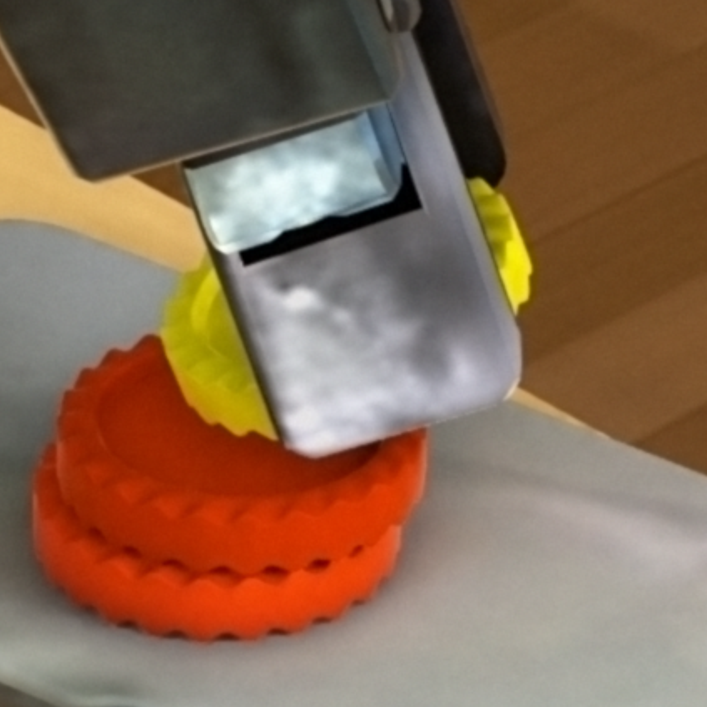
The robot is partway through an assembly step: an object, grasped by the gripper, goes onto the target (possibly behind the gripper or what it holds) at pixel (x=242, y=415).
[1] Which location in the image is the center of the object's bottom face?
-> (357, 328)
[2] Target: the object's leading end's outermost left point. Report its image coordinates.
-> (182, 379)
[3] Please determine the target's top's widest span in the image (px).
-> 368 px
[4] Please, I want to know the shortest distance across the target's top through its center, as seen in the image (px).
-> 195 px
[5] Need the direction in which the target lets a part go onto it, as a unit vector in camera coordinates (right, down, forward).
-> [-0.04, 0.85, 0.52]
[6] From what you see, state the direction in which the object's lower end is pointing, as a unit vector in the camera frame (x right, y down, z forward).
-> [0.31, 0.79, 0.52]
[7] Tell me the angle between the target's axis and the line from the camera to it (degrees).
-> 58°
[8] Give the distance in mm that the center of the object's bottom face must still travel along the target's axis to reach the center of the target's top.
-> 8.2 mm
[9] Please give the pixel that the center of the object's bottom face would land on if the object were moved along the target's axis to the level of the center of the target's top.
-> (355, 409)
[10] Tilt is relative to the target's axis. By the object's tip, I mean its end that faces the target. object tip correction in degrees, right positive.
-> -20
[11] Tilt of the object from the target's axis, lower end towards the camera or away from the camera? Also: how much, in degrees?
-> away, 1°
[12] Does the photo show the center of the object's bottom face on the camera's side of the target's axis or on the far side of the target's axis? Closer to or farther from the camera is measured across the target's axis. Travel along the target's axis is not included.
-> far side
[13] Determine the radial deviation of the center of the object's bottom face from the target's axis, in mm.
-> 9.9 mm
